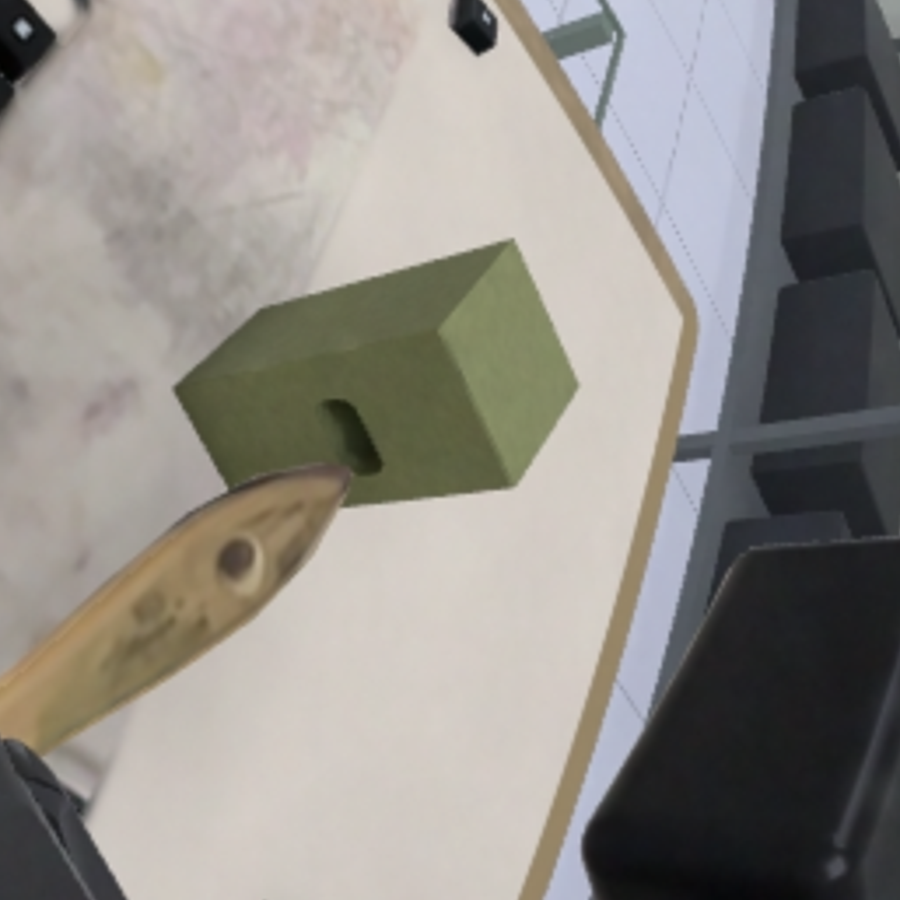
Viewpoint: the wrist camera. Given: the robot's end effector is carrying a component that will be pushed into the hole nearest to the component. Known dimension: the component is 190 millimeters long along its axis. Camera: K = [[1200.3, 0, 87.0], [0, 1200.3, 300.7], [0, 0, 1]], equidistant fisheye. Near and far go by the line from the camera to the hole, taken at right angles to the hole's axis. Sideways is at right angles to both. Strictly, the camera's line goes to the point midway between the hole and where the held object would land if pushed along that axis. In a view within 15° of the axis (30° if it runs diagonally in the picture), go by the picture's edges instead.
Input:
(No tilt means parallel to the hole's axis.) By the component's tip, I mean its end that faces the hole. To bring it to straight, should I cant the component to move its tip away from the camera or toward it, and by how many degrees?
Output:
Tip away from the camera, 4.5°
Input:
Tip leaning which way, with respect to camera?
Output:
Toward the camera.
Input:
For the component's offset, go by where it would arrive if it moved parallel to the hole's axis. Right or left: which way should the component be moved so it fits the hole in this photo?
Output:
left
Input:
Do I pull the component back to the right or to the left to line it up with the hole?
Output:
left
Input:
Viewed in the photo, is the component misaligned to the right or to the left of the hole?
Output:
Right
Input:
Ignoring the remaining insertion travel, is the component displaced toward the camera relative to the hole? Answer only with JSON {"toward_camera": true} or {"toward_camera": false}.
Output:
{"toward_camera": true}
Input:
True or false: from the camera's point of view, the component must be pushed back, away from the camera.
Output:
True
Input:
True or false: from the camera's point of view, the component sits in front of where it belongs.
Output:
True
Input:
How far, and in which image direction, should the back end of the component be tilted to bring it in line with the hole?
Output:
7.8° to the right
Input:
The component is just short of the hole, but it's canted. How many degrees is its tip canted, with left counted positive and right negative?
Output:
-7.8°
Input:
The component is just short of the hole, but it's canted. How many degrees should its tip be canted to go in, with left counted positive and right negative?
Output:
+7.8°
